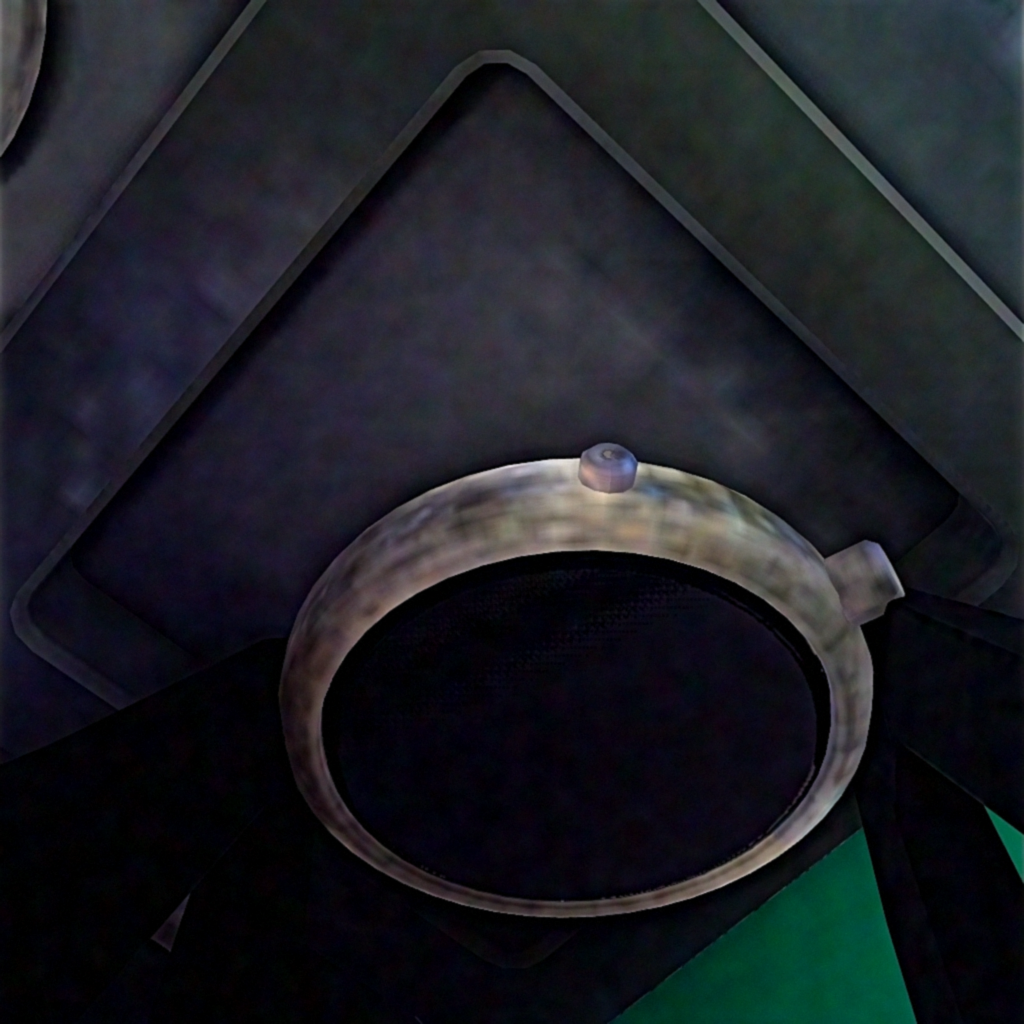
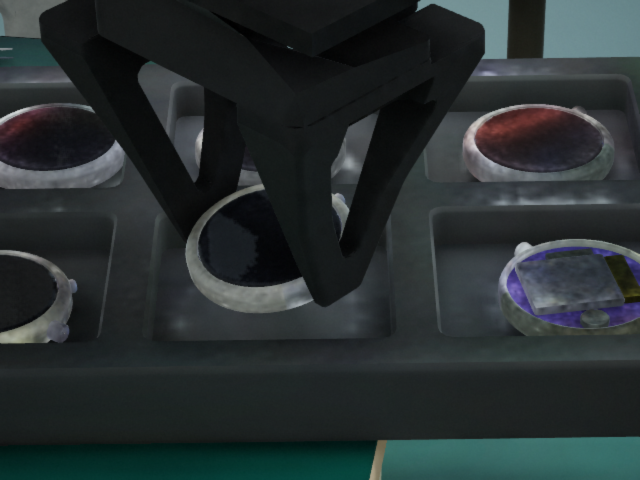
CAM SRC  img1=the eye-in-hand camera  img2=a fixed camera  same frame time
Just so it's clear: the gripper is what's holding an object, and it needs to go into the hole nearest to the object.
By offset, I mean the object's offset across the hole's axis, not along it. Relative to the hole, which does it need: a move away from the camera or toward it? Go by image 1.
toward

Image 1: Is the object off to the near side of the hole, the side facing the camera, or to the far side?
far

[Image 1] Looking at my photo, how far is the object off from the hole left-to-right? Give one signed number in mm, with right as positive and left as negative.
+5.3 mm

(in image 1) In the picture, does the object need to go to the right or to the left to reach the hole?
It needs to go to the left.

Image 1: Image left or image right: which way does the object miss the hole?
Image right

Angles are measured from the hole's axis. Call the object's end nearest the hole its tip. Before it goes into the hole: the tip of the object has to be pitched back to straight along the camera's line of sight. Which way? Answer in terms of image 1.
Away from the lens

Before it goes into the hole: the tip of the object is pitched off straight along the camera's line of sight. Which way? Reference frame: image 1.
Toward the lens

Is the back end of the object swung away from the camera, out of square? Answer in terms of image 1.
Yes
